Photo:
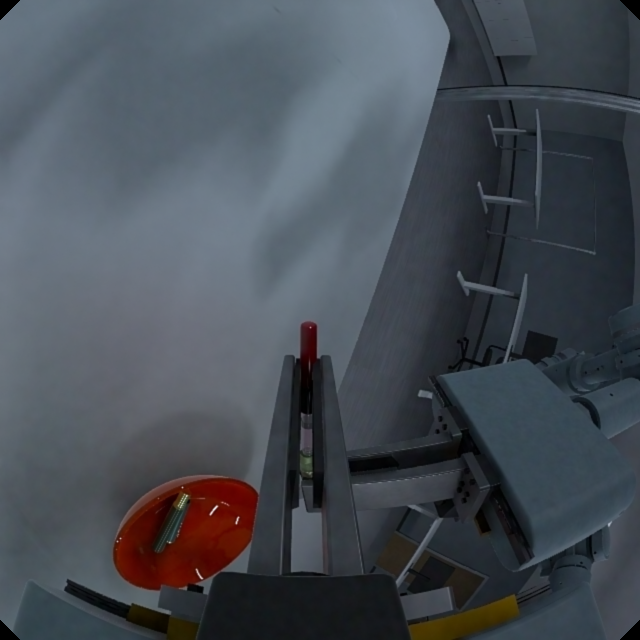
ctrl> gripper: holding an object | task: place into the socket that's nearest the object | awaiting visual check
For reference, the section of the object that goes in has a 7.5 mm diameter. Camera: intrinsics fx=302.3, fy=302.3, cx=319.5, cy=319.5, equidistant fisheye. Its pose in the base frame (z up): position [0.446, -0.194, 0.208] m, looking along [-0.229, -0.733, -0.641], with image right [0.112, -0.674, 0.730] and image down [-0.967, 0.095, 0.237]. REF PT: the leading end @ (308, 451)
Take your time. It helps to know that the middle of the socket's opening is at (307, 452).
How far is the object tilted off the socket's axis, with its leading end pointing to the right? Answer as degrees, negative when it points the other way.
-5

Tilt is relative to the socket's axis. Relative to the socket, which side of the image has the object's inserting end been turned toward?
Left

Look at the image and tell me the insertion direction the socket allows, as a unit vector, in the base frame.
[-0.97, -0.25, 0.01]

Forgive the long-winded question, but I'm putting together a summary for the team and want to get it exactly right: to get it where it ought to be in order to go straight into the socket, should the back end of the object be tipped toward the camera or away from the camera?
Away

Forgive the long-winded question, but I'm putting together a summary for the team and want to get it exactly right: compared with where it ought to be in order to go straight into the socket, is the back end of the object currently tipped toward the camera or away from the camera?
Toward

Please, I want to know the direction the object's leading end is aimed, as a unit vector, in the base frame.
[-0.98, -0.20, -0.07]

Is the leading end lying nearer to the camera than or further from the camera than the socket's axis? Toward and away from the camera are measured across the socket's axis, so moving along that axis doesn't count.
nearer

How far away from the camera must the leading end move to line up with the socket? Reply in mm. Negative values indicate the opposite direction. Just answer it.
2

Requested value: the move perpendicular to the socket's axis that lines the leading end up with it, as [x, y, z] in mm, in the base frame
[0.2, -0.9, -2.1]

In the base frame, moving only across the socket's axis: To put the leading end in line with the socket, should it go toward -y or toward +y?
-y

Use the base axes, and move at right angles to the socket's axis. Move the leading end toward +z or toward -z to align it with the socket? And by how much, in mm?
-z, 2 mm

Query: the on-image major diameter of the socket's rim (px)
14 px

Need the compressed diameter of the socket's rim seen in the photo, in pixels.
10 px

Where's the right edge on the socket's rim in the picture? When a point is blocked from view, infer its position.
(314, 451)

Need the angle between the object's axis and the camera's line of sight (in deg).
41°

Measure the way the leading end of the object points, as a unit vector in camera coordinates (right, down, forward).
[-0.02, 0.91, 0.41]

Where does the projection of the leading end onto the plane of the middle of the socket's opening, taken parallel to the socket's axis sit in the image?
(308, 455)

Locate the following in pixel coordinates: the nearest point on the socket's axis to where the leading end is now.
(306, 448)
